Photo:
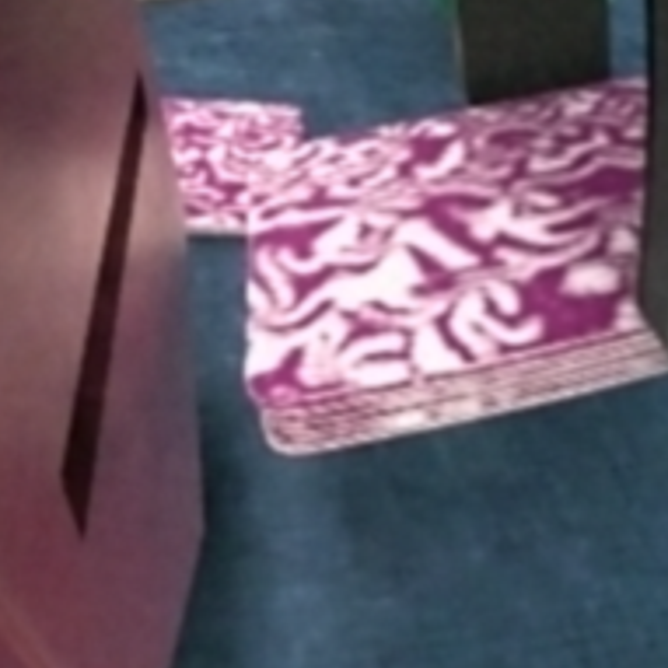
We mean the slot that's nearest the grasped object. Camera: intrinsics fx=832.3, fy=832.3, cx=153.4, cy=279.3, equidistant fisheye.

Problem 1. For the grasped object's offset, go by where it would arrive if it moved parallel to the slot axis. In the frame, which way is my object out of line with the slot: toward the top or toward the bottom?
bottom

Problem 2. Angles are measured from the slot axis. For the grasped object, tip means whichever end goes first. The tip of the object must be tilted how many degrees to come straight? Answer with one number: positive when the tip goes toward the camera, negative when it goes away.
+2°

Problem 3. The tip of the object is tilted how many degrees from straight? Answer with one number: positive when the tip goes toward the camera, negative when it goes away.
-2°

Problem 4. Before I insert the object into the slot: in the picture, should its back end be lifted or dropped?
Dropped

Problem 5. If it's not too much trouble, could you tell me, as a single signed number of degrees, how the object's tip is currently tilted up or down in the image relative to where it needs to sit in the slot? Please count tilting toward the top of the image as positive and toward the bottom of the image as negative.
-5°

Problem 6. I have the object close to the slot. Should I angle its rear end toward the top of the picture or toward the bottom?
Bottom

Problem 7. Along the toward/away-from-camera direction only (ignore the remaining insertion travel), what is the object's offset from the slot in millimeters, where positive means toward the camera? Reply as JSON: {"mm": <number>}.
{"mm": -19}

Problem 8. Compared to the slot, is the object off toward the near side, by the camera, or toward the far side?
Toward the far side, 19 mm.

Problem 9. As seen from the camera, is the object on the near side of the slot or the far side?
far
